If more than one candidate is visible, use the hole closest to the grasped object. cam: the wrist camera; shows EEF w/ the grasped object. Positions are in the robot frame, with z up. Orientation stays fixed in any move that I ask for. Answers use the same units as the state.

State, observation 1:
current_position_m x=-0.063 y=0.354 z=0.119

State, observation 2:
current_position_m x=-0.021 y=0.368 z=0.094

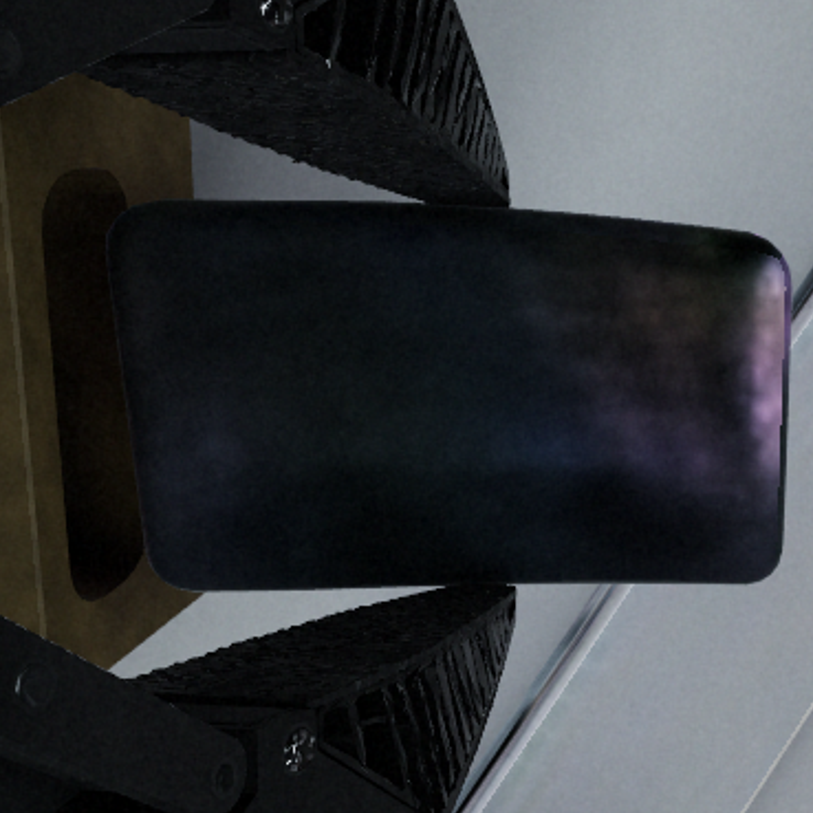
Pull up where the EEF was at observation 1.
x=-0.063 y=0.354 z=0.119

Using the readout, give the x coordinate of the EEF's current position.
-0.021
